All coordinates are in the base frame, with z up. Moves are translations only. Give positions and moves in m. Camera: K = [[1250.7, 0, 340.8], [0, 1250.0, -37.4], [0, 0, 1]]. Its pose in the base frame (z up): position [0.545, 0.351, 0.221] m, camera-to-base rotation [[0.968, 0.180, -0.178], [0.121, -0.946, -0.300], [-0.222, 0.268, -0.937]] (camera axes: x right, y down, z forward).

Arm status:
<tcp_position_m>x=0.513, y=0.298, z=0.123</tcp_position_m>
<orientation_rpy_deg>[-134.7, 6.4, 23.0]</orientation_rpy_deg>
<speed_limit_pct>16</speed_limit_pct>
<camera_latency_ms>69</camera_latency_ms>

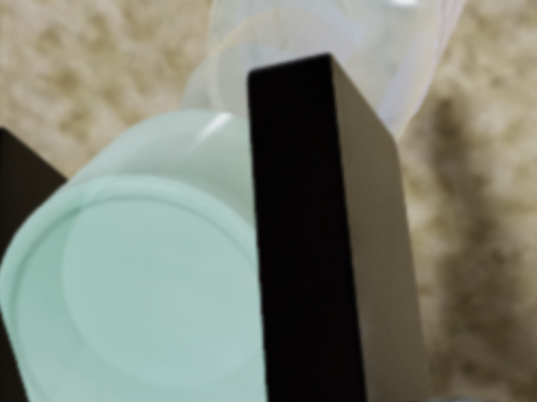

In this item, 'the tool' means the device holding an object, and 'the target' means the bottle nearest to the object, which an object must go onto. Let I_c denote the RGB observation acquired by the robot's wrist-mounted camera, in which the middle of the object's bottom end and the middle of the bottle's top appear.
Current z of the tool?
0.123

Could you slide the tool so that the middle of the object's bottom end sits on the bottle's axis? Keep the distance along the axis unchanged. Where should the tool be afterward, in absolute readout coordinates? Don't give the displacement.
x=0.512, y=0.299, z=0.123
